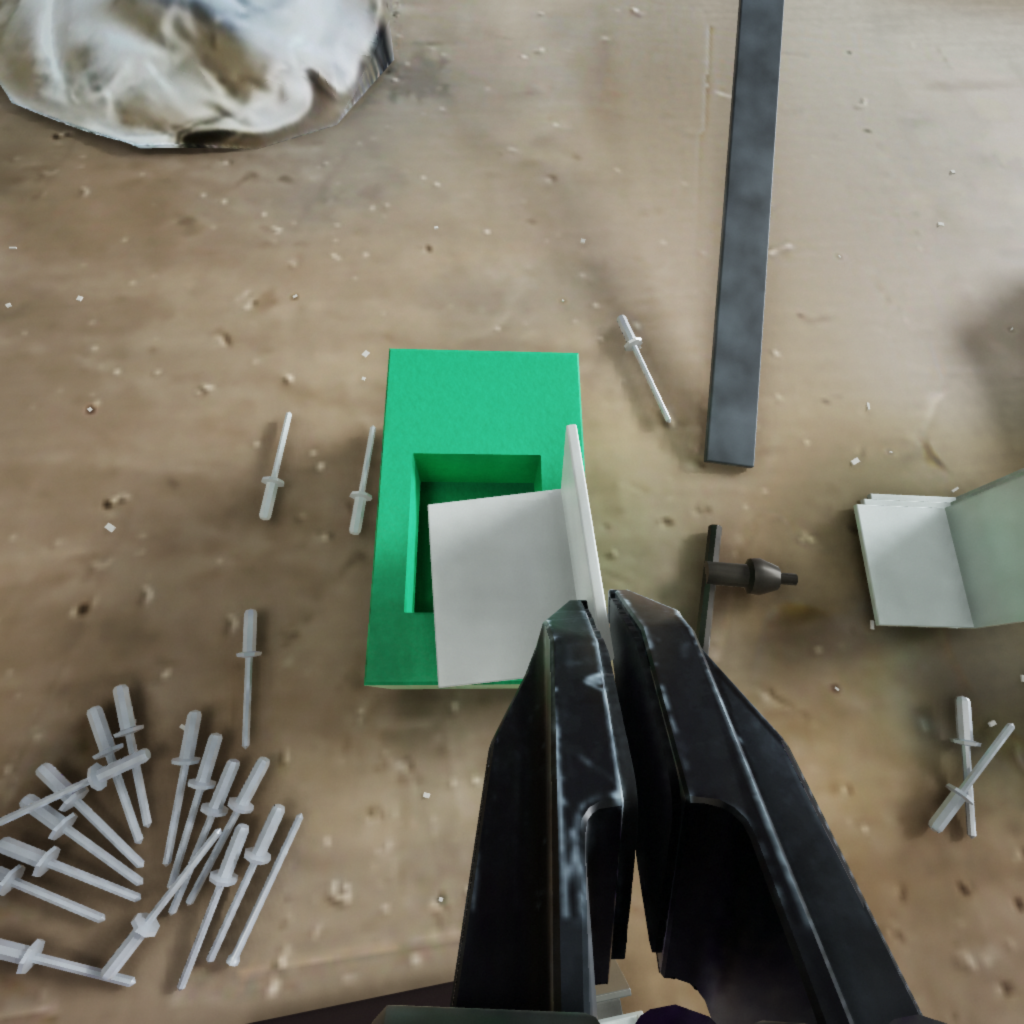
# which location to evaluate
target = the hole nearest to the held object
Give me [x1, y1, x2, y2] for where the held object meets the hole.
[230, 230, 710, 710]
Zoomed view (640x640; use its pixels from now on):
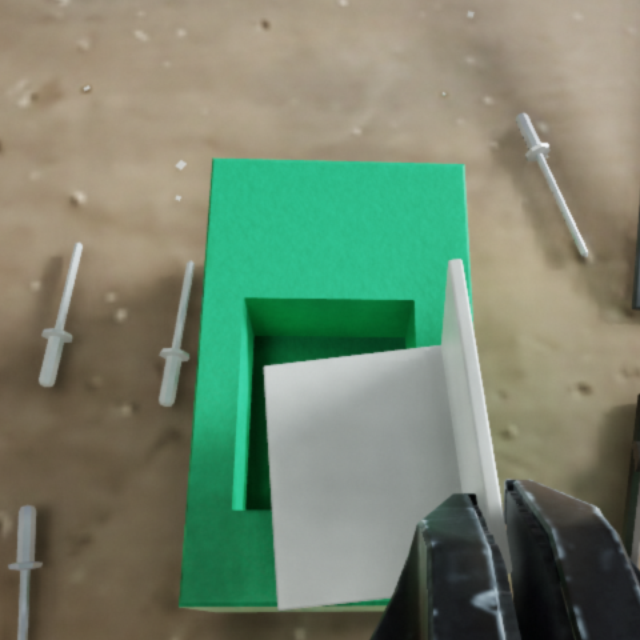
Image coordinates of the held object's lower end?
[369, 472]
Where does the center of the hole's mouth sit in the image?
[328, 399]
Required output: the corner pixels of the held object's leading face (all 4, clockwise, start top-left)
[265, 369], [451, 347], [487, 587], [279, 610]
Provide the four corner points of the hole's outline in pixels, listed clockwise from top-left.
[243, 297], [414, 300], [420, 509], [231, 510]
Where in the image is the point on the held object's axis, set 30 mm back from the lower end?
[356, 426]
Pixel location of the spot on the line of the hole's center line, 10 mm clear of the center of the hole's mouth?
[327, 383]
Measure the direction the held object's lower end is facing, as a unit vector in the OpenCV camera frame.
[0.05, 0.32, 0.94]
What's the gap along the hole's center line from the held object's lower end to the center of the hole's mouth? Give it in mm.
12.0 mm
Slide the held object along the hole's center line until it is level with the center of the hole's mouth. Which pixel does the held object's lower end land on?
[367, 484]
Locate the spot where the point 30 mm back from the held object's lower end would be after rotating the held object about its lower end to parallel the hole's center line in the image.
[379, 426]
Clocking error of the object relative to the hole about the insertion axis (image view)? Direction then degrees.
CCW 5.6 deg
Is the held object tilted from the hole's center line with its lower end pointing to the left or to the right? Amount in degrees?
right, 6.0°
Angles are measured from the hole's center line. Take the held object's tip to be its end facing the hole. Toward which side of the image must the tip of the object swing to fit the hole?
Left
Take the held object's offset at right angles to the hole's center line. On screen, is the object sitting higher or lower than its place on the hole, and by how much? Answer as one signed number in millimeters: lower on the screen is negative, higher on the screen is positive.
-16.7 mm
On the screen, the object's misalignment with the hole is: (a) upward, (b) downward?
(b) downward
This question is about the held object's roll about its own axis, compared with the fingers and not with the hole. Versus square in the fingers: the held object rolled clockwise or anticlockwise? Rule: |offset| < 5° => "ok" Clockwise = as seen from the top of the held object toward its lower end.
anticlockwise
